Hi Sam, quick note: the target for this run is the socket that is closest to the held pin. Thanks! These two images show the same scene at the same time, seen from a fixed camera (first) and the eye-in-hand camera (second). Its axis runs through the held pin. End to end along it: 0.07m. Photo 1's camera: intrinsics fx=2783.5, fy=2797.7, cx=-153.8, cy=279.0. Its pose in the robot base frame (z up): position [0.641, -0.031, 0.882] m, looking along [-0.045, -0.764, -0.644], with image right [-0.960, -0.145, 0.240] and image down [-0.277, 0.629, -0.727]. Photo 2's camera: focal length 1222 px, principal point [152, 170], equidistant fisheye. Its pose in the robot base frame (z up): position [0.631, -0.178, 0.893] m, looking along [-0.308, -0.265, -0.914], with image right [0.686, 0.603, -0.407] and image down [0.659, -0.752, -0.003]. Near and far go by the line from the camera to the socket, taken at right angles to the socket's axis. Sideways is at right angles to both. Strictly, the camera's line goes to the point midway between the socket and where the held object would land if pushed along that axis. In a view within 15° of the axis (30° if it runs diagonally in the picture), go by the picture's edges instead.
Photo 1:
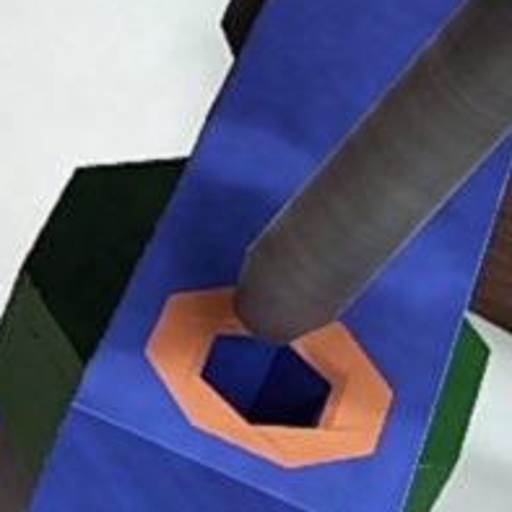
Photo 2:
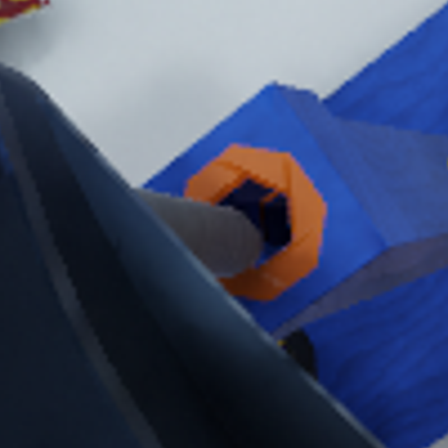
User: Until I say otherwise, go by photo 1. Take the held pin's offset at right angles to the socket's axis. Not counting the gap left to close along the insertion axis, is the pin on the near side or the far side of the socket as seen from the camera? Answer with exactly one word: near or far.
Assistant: far
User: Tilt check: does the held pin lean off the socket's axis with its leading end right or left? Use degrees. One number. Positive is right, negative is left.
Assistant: -15
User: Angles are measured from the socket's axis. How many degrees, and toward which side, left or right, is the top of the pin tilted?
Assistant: 15 degrees, right
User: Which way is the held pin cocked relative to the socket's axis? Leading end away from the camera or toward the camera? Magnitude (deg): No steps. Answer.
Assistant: Toward, 7°
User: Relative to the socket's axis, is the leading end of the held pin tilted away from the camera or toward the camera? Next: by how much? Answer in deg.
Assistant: Toward, 7°
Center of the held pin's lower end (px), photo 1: [259, 319]
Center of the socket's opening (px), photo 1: [269, 372]
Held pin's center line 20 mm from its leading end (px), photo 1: [395, 168]
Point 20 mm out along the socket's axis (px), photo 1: [348, 207]
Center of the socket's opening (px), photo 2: [251, 223]
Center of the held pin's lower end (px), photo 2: [244, 246]
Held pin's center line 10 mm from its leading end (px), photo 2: [204, 239]
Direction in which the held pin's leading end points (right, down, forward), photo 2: [0.61, 0.15, 0.78]
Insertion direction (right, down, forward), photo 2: [0.41, 0.00, 0.91]
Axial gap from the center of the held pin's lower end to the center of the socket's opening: 3.8 mm
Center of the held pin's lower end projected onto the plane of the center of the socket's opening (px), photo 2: [252, 244]
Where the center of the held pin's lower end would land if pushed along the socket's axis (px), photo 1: [245, 349]
